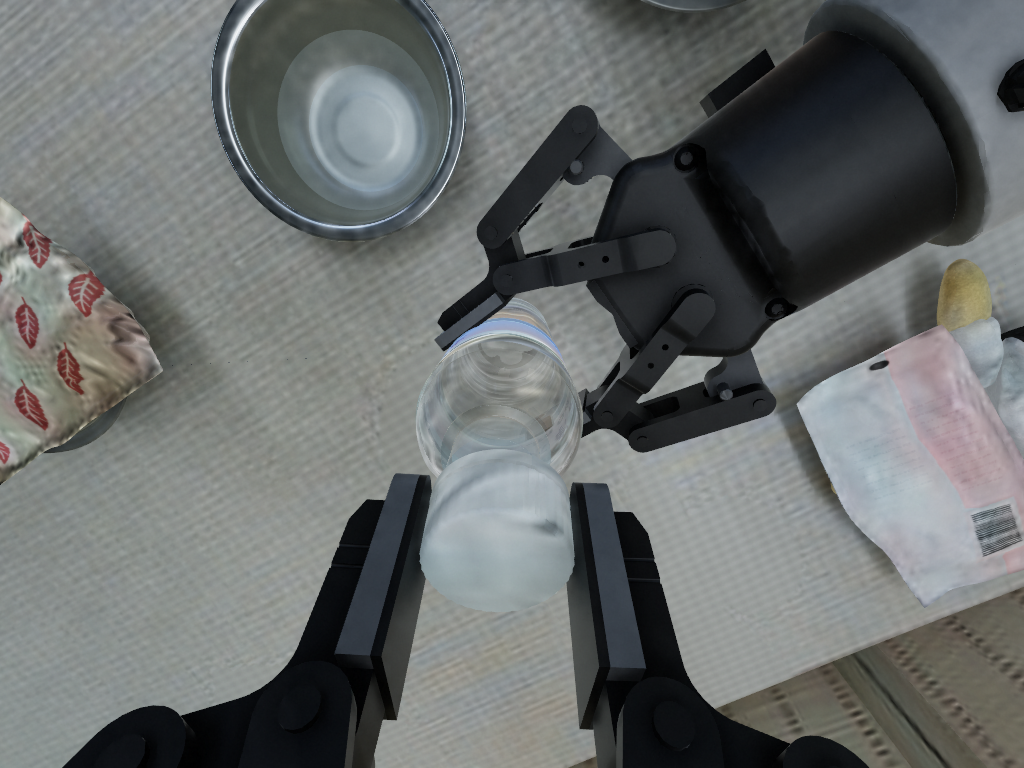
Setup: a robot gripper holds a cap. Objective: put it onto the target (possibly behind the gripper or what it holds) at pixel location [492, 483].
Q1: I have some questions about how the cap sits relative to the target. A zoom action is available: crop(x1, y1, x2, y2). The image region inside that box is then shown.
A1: crop(380, 380, 650, 650)
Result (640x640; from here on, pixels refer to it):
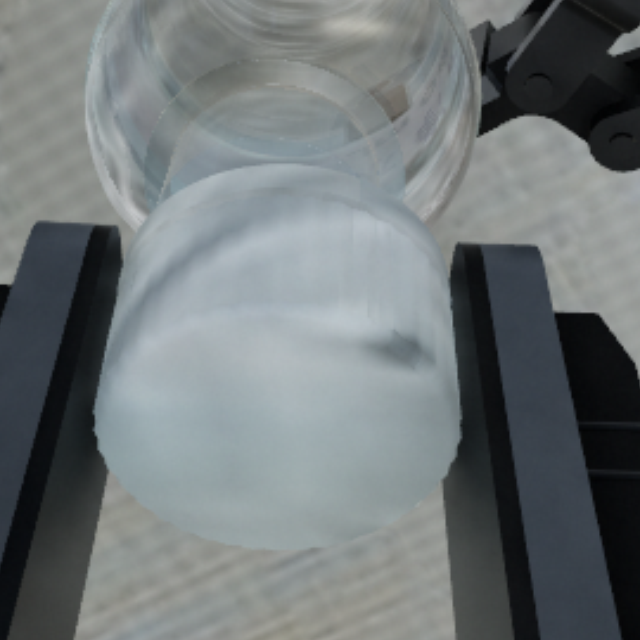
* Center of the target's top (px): (267, 245)
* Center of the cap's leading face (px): (285, 293)
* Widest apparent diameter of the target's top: 236 px
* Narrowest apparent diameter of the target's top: 212 px
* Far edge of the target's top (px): (257, 349)
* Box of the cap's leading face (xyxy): [120, 164, 447, 405]
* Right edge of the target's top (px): (385, 256)
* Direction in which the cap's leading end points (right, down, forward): [0.01, -0.52, 0.86]
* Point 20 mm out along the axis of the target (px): (255, 350)
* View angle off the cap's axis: 46°
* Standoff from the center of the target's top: 14.9 mm
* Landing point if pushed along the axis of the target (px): (290, 222)
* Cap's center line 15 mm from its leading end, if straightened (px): (277, 389)
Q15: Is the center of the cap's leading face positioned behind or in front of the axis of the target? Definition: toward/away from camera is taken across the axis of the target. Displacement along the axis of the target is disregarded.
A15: In front
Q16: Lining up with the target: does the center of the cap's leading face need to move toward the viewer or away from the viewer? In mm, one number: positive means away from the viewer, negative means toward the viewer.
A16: 2.9
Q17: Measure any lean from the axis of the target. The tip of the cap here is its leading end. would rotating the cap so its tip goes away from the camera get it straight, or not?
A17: yes
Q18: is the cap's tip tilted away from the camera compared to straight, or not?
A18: no
